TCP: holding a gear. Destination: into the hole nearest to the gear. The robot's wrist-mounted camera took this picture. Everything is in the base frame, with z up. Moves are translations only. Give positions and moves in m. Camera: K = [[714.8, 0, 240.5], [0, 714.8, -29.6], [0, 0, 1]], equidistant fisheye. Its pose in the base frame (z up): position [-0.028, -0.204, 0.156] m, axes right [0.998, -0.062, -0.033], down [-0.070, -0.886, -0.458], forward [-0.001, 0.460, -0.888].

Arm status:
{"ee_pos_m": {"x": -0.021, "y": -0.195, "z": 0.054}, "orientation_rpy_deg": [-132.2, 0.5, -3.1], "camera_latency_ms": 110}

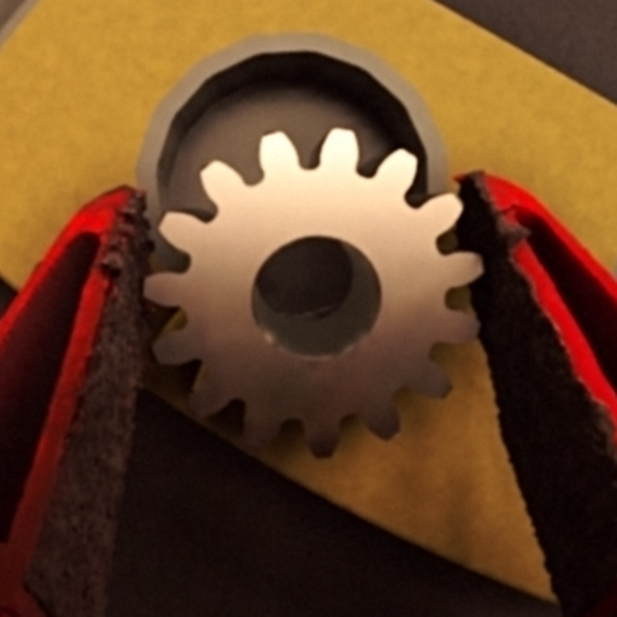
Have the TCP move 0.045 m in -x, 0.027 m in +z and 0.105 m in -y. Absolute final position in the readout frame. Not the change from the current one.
{"x": -0.066, "y": -0.300, "z": 0.081}
